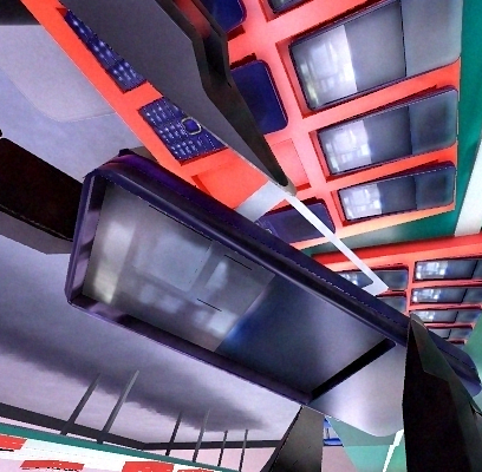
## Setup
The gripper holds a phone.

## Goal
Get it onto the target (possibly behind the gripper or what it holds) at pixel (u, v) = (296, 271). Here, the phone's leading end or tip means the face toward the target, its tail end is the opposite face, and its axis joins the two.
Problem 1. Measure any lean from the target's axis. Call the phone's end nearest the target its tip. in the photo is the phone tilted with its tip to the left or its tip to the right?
right

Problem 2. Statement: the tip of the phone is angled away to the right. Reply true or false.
true

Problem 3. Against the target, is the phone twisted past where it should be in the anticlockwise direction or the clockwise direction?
anticlockwise

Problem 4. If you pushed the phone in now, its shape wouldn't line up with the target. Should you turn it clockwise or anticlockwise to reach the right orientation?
Turn it clockwise.

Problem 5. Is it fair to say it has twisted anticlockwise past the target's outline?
Yes

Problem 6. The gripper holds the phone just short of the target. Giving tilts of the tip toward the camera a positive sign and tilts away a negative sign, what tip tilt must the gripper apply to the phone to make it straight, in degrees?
+11.6°

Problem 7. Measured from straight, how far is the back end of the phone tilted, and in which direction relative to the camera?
11.6°, toward the camera

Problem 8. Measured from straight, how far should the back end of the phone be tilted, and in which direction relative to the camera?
11.6°, away from the camera
